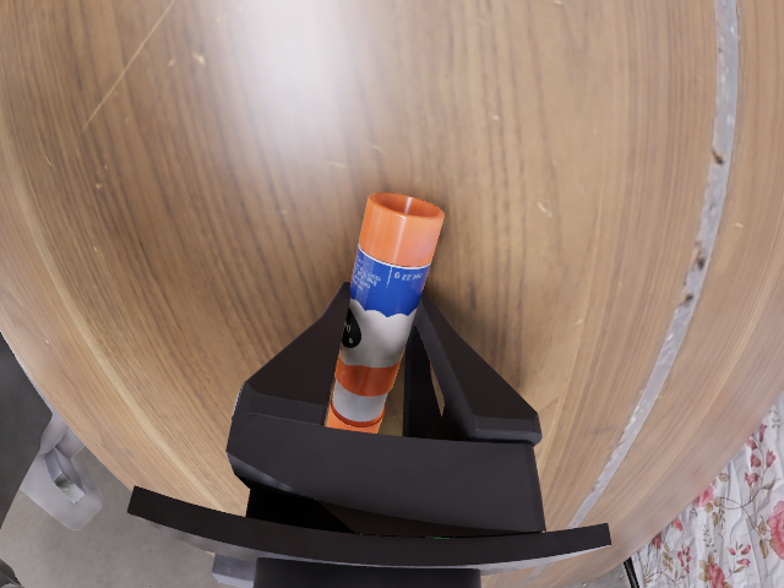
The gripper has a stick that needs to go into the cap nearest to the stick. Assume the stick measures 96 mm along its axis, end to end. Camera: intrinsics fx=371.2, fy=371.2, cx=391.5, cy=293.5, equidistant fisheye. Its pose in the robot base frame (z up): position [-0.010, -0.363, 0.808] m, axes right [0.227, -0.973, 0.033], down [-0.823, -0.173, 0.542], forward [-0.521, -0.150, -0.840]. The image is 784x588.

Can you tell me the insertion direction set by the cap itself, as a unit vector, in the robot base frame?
[-1.00, 0.00, 0.00]
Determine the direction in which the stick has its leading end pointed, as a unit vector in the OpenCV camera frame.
[-0.22, 0.85, 0.48]
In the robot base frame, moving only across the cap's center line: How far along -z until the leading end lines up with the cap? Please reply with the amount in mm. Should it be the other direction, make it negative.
4.2
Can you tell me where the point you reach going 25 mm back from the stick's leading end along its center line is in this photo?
[367, 363]
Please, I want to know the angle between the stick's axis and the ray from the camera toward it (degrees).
44
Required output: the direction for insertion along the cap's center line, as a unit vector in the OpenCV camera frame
[-0.23, 0.82, 0.52]
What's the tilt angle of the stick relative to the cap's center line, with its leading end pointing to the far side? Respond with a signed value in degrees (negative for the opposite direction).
-2
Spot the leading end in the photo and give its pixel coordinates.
[357, 402]
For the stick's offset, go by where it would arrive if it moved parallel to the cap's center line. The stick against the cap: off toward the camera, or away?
toward the camera
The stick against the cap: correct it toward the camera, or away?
away
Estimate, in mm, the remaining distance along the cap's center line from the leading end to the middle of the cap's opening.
7.2 mm
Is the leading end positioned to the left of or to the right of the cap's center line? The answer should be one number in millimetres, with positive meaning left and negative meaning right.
0.4
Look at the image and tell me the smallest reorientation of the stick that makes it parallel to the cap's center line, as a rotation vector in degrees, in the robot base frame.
[0, -3, 0]
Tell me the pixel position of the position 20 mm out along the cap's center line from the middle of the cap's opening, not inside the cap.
[365, 378]
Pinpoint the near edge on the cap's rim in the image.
[352, 424]
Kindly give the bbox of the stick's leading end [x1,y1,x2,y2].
[332, 384, 382, 422]
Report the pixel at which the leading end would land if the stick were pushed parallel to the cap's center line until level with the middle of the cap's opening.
[355, 411]
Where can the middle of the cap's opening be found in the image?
[357, 405]
